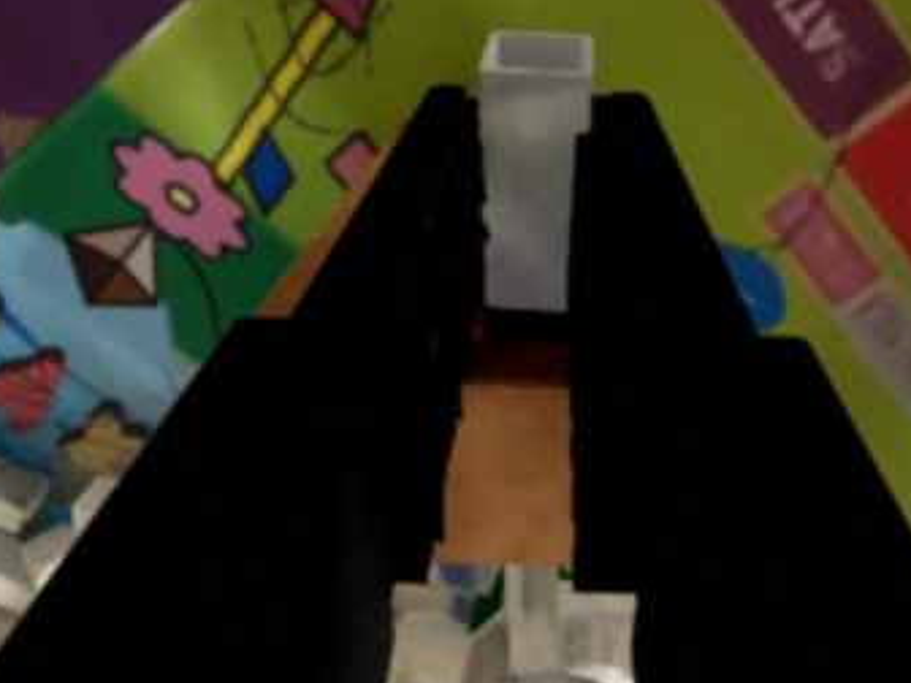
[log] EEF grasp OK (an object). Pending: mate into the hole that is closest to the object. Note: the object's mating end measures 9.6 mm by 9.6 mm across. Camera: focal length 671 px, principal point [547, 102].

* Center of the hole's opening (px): [525, 314]
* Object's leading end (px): [531, 279]
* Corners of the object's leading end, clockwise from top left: [495, 250], [573, 255], [572, 312], [484, 306]
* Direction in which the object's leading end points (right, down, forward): [-0.04, 0.90, 0.44]
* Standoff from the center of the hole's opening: 3 mm
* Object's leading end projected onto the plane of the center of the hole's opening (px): [529, 305]
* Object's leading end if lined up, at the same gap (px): [527, 288]
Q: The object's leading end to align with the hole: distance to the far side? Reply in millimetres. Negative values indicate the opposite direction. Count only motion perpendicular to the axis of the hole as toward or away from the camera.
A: -2
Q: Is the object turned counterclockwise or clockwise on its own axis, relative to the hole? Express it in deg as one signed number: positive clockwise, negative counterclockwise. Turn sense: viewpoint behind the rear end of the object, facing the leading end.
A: 3
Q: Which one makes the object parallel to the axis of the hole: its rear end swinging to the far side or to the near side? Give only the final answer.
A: Far side
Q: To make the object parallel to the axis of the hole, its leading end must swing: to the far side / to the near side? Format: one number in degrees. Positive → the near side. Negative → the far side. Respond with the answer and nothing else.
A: 13
